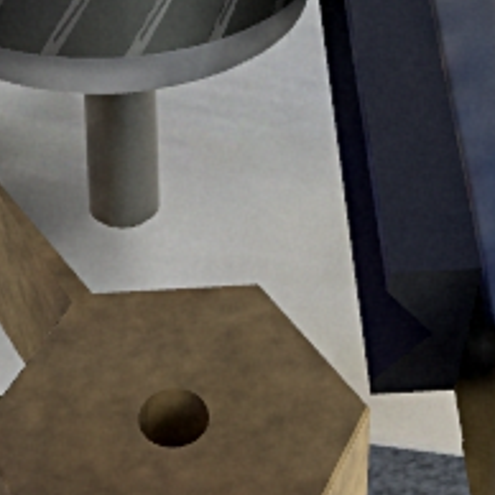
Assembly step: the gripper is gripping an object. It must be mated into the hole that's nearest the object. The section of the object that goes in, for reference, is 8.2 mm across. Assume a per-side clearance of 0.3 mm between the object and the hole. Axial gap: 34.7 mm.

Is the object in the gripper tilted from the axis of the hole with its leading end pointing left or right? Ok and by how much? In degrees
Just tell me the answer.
0.0°
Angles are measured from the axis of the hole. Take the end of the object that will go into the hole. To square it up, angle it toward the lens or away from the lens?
Away from the lens
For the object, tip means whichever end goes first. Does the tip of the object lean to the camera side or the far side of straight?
It leans to the camera side, by 7.5°.
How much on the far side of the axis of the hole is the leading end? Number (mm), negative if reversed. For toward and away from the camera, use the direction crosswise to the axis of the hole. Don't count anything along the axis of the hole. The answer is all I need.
0
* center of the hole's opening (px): (173, 417)
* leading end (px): (124, 209)
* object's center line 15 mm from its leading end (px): (120, 96)
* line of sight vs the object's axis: 54.3°
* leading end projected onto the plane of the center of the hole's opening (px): (133, 422)
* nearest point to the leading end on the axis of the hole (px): (168, 205)
